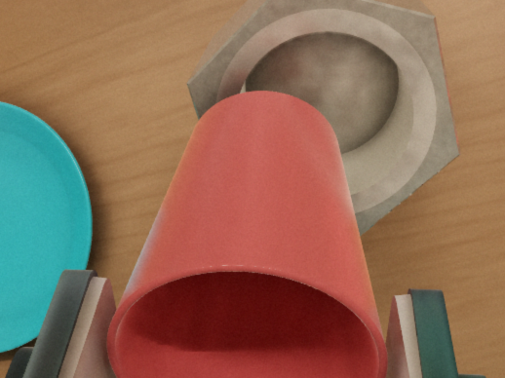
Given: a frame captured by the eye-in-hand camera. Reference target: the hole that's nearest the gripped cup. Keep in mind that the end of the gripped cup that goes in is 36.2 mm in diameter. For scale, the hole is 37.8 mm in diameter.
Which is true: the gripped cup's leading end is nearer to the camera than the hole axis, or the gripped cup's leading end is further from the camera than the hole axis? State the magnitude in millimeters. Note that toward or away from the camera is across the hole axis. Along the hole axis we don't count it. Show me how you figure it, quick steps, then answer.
Leading end at (263, 154), hole at (323, 119)
Gap along the axis ≈ 9.6 mm
Pushed straight in, it lands at (265, 139)
Its miss has a component of 21.2 px further from the camera
Scale that way ≈ 4.36 px/mm
Offset = 21.2 / 4.36 = 4.9 mm
Answer: 4.9 mm further
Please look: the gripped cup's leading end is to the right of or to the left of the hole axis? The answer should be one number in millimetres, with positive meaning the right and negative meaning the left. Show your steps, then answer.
Leading end at (263, 154), hole at (323, 119)
Gap along the axis ≈ 9.6 mm
Pushed straight in, it lands at (265, 139)
Its miss has a component of 57.0 px to the left
Scale that way ≈ 4.62 px/mm
Offset = 57.0 / 4.62 = 12.3 mm
Answer: -12.3
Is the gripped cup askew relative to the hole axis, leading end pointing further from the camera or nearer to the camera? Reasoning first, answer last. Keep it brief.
Leading end at (263, 154)
50 mm back along its center line: (246, 347)
If it were straight, that would be at (245, 280)
The difference has a component of 74.0 px further from the camera
At about 5.72 px/mm, that's 74.0 / 5.72 = 12.9 mm
Its tail end leans asin(12.9 / 50) = 15° that way, so its leading end points nearer to the camera
Answer: nearer
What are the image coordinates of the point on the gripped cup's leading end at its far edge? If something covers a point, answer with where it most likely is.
(263, 211)
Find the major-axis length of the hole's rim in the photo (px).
178
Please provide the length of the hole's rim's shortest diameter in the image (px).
166
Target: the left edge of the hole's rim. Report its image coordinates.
(236, 117)
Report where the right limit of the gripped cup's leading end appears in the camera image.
(339, 157)
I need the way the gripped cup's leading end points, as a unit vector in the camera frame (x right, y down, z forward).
[0.10, -0.62, 0.78]
